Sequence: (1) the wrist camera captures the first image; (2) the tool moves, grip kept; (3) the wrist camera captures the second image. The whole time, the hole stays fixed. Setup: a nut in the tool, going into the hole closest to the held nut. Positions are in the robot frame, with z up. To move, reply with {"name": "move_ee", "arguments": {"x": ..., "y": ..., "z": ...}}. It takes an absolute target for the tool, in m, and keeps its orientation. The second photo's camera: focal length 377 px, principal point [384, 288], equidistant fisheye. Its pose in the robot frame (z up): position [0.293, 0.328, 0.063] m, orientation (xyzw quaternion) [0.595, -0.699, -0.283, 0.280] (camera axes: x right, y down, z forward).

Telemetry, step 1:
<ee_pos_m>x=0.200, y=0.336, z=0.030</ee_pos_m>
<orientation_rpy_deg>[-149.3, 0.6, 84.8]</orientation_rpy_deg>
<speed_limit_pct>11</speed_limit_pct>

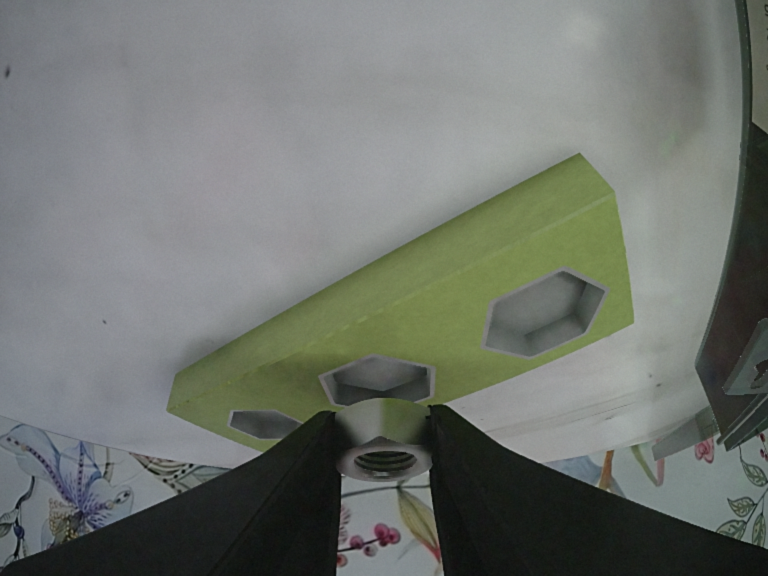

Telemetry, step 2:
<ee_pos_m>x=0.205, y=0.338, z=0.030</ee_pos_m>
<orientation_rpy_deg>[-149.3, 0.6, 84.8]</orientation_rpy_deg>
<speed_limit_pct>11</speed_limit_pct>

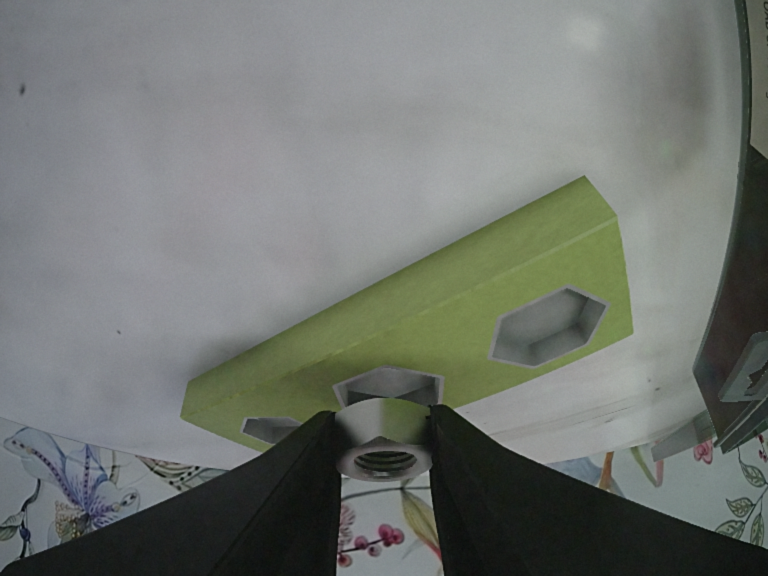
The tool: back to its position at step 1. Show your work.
Now at x=0.205, y=0.338, z=0.030
Move by x=-0.005, y=-0.002, z=0.000
x: 0.205 - 0.005 = 0.200
y: 0.338 - 0.002 = 0.336
z: 0.030 + 0.000 = 0.030
Final answer: {"name": "move_ee", "arguments": {"x": 0.200, "y": 0.336, "z": 0.030}}
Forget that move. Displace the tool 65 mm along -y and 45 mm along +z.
{"name": "move_ee", "arguments": {"x": 0.205, "y": 0.273, "z": 0.075}}
